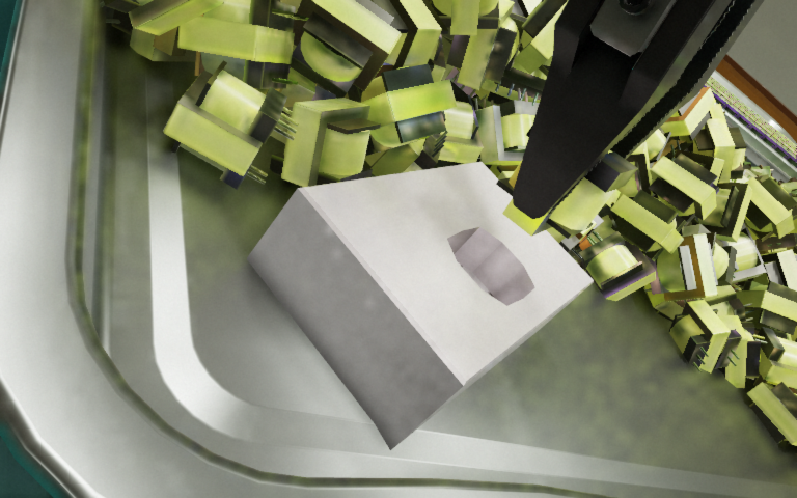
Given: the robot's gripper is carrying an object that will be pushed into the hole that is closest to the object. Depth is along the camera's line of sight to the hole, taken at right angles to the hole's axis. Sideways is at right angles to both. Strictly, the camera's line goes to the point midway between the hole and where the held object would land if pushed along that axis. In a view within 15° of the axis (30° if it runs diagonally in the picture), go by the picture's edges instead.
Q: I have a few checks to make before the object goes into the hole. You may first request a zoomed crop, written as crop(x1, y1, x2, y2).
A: crop(380, 110, 610, 340)
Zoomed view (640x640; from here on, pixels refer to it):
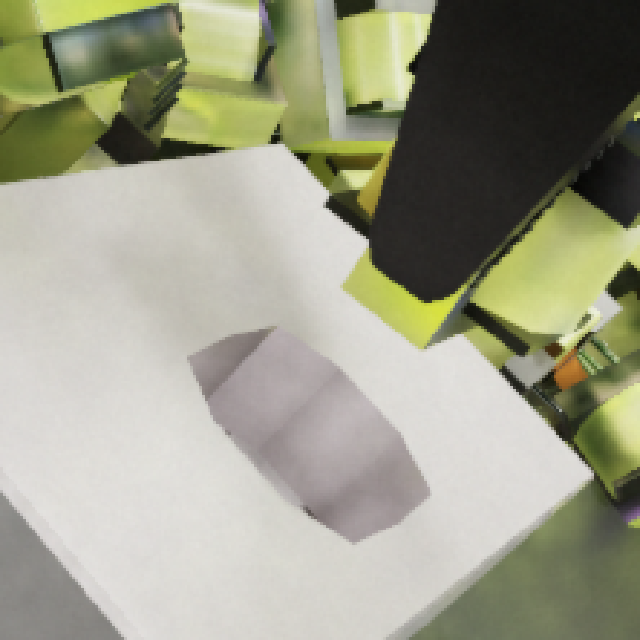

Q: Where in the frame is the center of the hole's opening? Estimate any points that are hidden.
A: [313, 427]

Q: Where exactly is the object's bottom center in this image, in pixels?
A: [436, 298]

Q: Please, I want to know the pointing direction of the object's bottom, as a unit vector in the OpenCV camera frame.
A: [-0.47, 0.77, 0.43]

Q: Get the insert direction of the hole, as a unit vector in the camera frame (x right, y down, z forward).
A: [-0.58, 0.66, 0.48]

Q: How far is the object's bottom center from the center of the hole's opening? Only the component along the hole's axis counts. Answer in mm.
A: 15.3 mm

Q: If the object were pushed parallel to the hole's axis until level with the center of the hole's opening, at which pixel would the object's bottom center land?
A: [307, 426]

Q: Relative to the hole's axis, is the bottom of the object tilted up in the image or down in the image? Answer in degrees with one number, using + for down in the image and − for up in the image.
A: 9

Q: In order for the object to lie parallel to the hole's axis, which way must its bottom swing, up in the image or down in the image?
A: Up

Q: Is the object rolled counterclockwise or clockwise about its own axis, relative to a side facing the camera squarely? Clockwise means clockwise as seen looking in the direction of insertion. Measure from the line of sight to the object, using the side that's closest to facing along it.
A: Clockwise

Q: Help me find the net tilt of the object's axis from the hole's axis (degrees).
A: 9°
